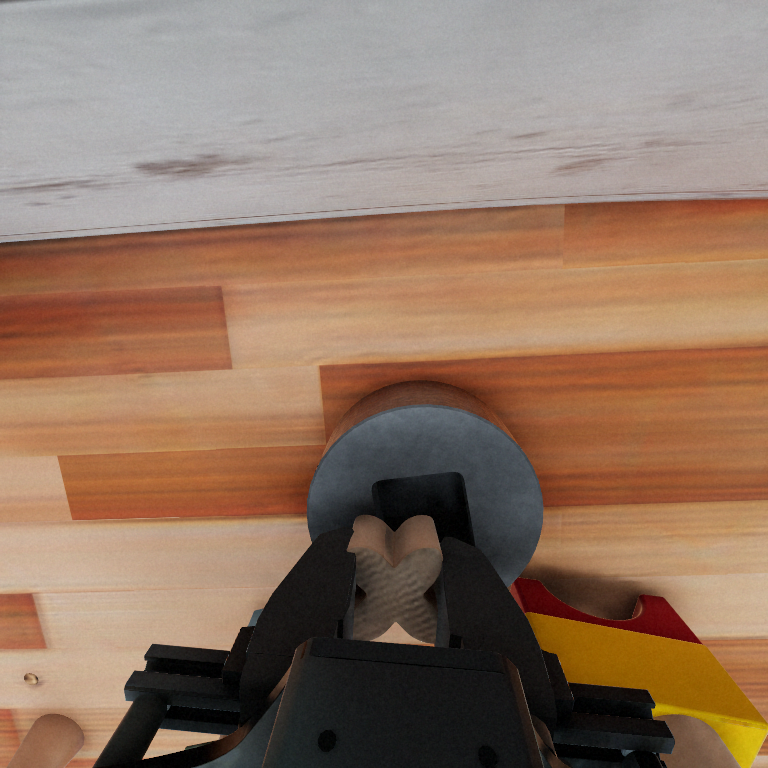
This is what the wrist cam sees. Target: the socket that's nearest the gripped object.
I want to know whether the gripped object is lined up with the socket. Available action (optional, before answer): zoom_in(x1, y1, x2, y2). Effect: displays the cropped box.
zoom_in(260, 360, 570, 670)
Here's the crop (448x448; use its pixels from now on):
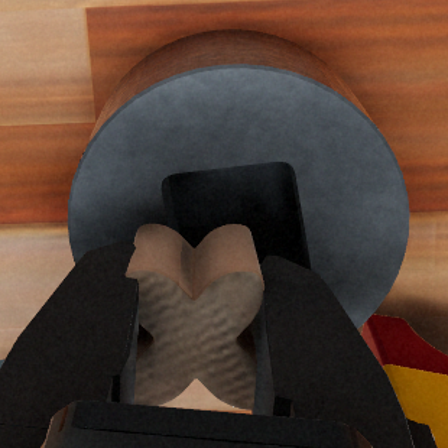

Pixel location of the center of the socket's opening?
(236, 229)

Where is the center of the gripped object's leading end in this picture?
(196, 282)

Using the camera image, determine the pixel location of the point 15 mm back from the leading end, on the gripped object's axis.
(196, 315)

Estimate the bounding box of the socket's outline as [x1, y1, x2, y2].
[158, 156, 312, 297]

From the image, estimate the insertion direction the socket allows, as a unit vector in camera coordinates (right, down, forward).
[0.04, -0.23, 0.97]

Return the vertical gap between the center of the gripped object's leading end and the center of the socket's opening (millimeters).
3.2

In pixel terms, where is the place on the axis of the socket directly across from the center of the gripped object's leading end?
(237, 237)

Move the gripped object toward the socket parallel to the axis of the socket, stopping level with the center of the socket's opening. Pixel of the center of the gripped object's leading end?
(196, 273)

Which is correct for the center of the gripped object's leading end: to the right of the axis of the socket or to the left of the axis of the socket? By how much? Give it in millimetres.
9.1 mm left

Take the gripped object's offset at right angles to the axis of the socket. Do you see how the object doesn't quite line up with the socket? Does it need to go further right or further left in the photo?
It needs to go further right.

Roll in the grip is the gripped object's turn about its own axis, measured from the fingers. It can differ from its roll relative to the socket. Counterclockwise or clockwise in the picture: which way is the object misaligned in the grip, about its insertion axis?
counterclockwise

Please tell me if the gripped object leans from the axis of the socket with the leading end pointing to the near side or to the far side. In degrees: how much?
12° to the far side

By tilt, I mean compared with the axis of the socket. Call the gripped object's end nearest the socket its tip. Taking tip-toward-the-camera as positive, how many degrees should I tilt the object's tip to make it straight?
12 degrees

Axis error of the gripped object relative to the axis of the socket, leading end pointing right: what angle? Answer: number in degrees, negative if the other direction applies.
-1

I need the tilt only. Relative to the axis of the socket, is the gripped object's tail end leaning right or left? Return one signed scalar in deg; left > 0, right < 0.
-1

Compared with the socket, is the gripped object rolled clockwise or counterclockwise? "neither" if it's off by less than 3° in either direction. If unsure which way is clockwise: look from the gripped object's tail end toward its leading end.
Clockwise

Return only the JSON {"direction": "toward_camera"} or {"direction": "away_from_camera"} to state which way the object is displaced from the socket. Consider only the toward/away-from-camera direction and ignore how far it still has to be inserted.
{"direction": "away_from_camera"}

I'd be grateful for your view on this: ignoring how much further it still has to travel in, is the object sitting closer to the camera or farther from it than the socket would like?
farther

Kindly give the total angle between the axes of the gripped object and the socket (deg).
12
